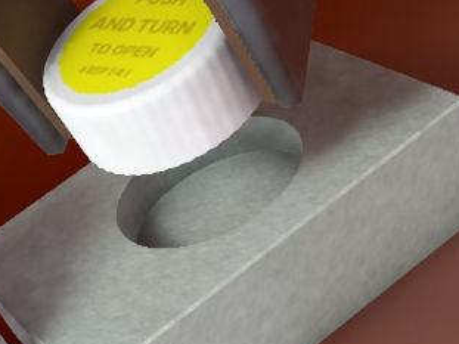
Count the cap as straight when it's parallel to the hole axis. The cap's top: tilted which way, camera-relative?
Toward the camera.

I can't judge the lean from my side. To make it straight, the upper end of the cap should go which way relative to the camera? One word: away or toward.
away

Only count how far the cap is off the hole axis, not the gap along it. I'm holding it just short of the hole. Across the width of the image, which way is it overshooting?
To the right.

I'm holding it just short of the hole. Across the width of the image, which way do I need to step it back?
To the left.

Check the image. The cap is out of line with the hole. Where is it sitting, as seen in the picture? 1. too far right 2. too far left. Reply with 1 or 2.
1

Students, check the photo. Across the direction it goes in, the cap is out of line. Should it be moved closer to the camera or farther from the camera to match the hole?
Farther

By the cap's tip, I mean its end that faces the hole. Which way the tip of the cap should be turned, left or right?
It should be turned to the left.
